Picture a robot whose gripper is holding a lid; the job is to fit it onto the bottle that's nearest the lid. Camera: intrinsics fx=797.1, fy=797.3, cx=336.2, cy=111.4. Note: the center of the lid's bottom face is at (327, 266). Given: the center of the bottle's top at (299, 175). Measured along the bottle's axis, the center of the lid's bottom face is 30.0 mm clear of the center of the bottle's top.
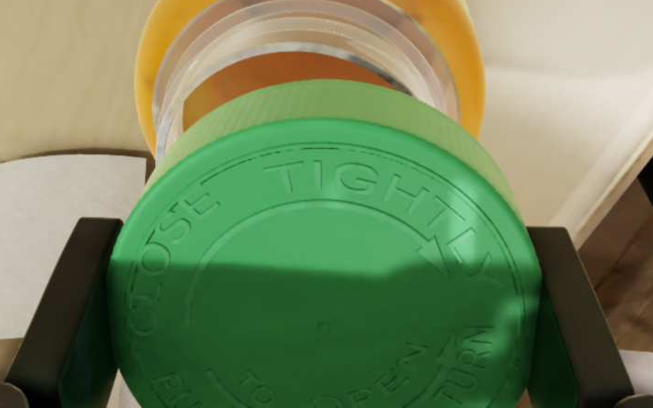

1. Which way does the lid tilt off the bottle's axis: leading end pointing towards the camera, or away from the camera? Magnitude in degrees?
8° away

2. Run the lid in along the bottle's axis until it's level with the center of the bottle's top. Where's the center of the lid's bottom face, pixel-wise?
(334, 176)

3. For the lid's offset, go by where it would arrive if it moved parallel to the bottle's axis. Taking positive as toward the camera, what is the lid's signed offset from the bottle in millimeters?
+0.9 mm

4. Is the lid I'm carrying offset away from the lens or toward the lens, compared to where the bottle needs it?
It's offset toward the lens.

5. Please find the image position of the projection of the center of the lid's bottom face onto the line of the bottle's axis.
(285, 266)

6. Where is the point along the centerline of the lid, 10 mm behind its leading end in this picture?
(325, 297)

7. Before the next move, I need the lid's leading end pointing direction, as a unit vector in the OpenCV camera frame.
[0.03, -0.34, 0.94]
